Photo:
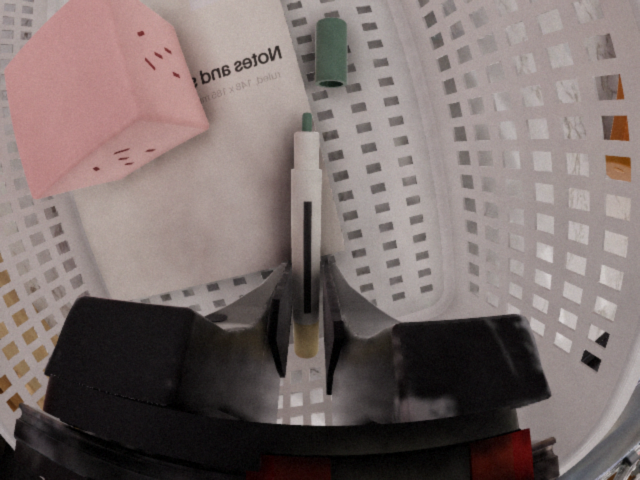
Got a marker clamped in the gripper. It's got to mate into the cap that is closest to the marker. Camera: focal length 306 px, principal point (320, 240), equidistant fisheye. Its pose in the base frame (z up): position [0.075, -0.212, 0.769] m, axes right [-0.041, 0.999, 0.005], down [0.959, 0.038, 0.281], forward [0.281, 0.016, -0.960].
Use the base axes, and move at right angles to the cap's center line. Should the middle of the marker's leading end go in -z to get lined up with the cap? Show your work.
Move right ≈ 9.6 mm, along [-0.03, 1.00, 0.00]
Move away from the camera ≈ 8.7 mm, along [0.04, 0.00, -1.00]
z: 9.6 × 0.0 + 8.7 × -1.0 = -8.7 mm
So: Yes
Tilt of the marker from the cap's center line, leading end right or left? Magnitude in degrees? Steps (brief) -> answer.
Leading end at (307, 112)
50 mm back along its center line: (306, 234)
If it were straight, that would be at (306, 236)
The difference has a component of 0.6 px left
At about 2.42 px/mm, that's 0.6 / 2.42 = 0.2 mm
Its back end leans asin(0.2 / 50) = 0° that way
So: 0°
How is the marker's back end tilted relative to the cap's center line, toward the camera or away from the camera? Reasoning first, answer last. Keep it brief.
Leading end at (307, 112)
50 mm back along its center line: (306, 234)
If it were straight, that would be at (306, 236)
The difference has a component of 1.9 px away from the camera
At about 0.55 px/mm, that's 1.9 / 0.55 = 3.5 mm
Its back end leans asin(3.5 / 50) = 4° that way, so its leading end points toward the camera
So: Away
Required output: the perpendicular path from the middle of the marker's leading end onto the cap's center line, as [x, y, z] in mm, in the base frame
[0.1, 9.6, -8.6]
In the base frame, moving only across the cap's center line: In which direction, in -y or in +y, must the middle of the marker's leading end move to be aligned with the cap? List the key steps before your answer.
Move right ≈ 9.6 mm, along [-0.03, 1.00, 0.00]
Move away from the camera ≈ 8.7 mm, along [0.04, 0.00, -1.00]
y: 9.6 × 1.0 + 8.7 × 0.0 = 9.6 mm
So: +y
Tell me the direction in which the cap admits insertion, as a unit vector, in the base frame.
[-1.00, -0.03, -0.04]
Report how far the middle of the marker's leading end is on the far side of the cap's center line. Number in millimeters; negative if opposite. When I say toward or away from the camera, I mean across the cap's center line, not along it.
-8.7
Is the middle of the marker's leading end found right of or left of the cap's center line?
Left
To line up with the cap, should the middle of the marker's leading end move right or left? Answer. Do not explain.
Right
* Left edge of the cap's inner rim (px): (318, 83)
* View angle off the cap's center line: 75°
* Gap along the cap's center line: 14.2 mm
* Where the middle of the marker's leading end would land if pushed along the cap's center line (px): (307, 78)
